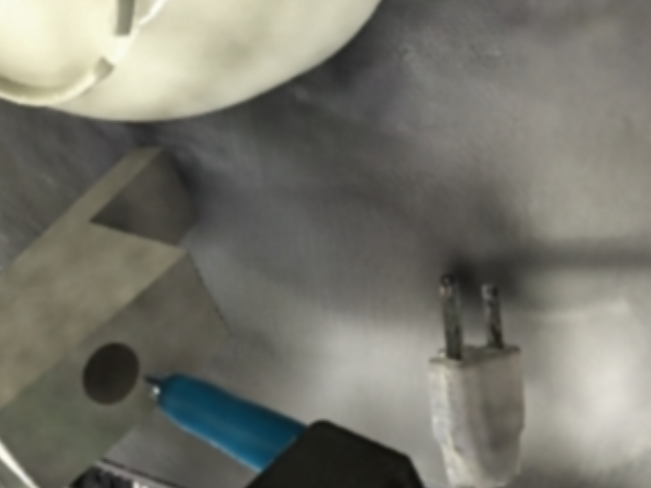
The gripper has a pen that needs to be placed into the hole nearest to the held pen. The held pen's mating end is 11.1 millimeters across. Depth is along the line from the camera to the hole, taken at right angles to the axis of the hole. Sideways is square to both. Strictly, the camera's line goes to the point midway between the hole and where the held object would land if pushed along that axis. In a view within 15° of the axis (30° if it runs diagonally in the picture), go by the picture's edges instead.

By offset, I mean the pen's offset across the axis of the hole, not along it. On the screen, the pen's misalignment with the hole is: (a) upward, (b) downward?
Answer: (a) upward
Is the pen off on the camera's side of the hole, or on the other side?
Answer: the other side
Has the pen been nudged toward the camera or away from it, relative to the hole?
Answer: Away from it
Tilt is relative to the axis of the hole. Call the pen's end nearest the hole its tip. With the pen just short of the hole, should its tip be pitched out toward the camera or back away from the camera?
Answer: Out toward the camera
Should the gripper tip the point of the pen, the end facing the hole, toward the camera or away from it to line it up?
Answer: Toward the camera
